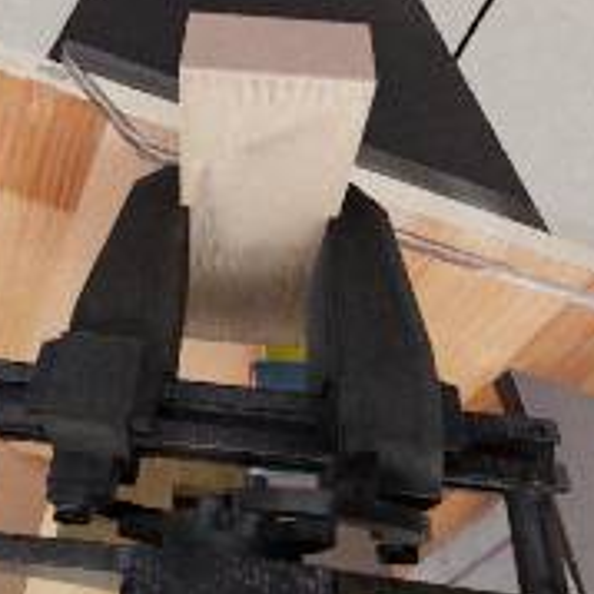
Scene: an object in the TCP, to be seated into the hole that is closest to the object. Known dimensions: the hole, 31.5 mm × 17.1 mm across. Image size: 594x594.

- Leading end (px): (242, 318)
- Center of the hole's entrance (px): (217, 514)
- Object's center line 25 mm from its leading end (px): (248, 266)
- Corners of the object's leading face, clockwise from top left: (189, 288), (299, 297), (300, 350), (183, 340)

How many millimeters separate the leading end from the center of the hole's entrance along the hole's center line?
Hard to tell when looking along the axis: probably 87 to 113 mm. A look from the side would settle it.
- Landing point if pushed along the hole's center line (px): (231, 446)
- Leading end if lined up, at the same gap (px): (223, 402)
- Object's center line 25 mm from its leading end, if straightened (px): (247, 263)

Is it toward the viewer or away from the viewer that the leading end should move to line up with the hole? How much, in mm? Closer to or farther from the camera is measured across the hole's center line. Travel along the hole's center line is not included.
22 mm toward

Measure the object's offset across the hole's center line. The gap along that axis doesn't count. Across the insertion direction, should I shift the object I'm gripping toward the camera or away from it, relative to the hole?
I should shift it toward the camera.

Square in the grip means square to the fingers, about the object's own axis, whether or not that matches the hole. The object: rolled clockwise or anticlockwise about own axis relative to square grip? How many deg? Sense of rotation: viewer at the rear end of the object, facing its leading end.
1° anticlockwise

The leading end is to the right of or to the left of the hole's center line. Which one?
Right

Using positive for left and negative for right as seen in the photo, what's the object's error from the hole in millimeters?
-3 mm

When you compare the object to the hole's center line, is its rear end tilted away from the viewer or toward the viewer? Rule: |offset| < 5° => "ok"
ok

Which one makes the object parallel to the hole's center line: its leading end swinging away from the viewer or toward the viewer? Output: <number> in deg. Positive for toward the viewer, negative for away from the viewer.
1
